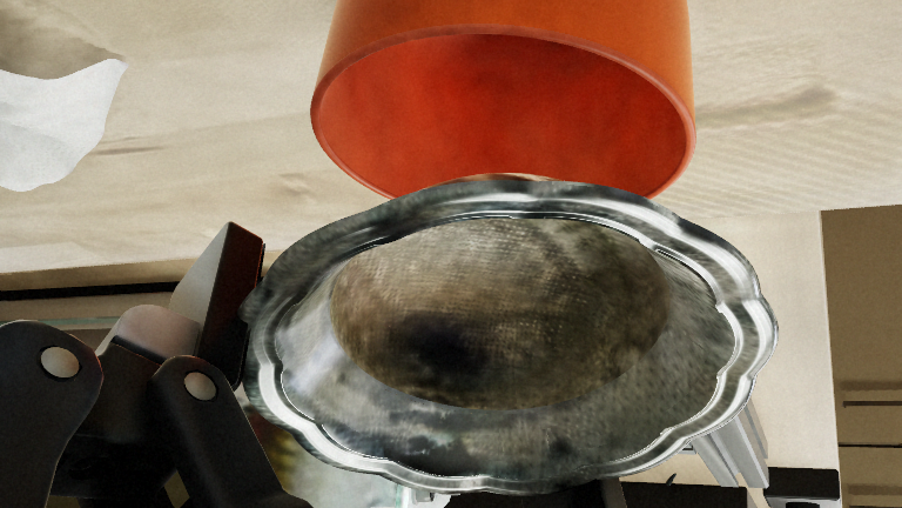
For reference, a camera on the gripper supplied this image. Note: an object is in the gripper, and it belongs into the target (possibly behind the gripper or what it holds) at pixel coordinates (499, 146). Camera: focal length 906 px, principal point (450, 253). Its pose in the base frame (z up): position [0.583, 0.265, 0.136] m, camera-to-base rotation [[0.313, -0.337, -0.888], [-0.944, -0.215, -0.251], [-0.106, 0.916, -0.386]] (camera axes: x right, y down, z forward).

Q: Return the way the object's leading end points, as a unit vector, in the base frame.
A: [-0.34, -0.01, -0.94]
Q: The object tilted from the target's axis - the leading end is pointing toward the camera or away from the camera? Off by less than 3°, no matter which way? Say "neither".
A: away
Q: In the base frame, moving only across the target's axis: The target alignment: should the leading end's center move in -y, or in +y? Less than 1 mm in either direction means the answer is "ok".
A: +y
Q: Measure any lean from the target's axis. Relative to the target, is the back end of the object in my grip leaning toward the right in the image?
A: Yes
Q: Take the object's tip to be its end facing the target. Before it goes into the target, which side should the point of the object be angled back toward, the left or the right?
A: It should be angled back toward the right.
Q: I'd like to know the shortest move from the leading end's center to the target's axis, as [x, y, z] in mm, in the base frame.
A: [3.3, 2.8, 0.0]
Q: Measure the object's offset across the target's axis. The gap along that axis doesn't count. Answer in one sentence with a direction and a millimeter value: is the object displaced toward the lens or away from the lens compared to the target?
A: It is displaced 4.0 mm away from the lens.
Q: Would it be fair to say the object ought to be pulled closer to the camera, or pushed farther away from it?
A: pulled
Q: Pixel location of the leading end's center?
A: (497, 249)
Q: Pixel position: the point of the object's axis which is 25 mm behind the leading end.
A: (502, 356)
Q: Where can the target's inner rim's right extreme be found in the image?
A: (681, 163)
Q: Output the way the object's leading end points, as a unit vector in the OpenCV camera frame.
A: [0.00, -0.74, 0.67]
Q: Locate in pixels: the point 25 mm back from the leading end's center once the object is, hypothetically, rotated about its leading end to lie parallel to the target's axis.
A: (485, 375)
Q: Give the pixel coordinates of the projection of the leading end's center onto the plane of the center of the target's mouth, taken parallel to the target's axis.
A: (506, 157)
